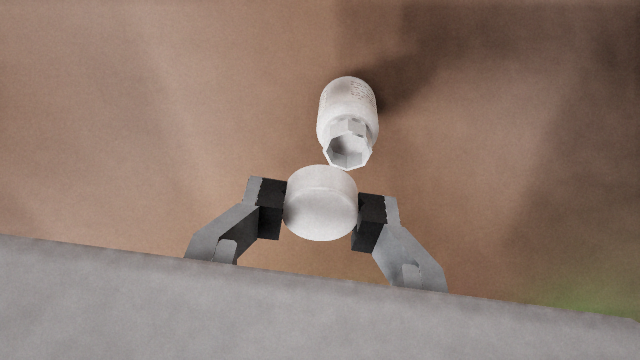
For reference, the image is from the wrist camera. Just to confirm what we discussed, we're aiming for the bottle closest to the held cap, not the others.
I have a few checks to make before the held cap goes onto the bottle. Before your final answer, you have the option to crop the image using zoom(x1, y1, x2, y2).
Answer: zoom(260, 80, 410, 230)
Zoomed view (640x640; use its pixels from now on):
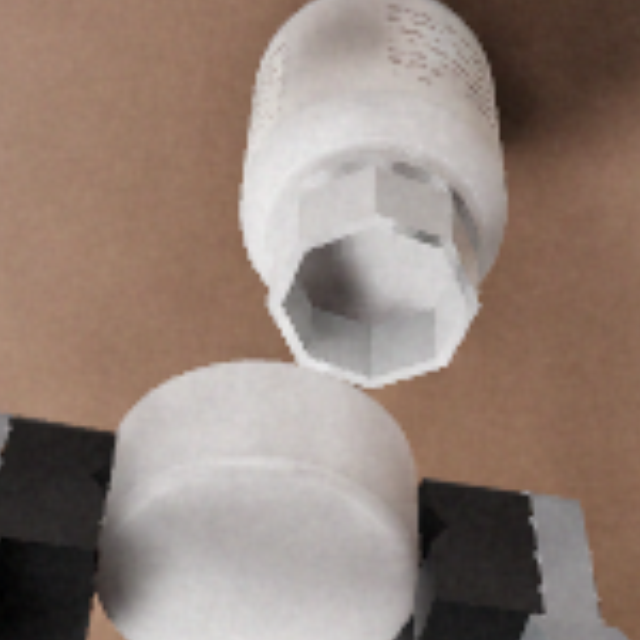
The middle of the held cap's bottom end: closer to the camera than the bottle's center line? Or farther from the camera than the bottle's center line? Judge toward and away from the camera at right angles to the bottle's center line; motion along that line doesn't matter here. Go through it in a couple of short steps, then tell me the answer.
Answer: Leading end at (261,477), bottle at (373,305)
Gap along the axis ≈ 34.7 mm
Pushed straight on, it lands at (279,274)
Its miss has a component of 27.8 px closer to the camera
Scale that way ≈ 7.22 px/mm
Offset = 27.8 / 7.22 = 3.9 mm
Answer: closer
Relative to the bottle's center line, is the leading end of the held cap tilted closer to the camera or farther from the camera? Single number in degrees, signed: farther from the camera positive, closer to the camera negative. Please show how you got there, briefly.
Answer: Leading end at (261,477)
10 mm back along its center line: (256,553)
If it were straight, that would be at (255,551)
The difference has a component of 2.5 px farther from the camera
At about 7.84 px/mm, that's 2.5 / 7.84 = 0.3 mm
Its tail end leans asin(0.3 / 10) = 2° that way, so its leading end points closer to the camera
Answer: -2
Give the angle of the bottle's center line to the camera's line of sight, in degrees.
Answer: 35°
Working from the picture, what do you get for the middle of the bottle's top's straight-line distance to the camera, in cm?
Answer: 17.3 cm
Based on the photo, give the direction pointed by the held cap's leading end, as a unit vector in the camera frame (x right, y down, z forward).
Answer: [0.05, -0.66, 0.75]
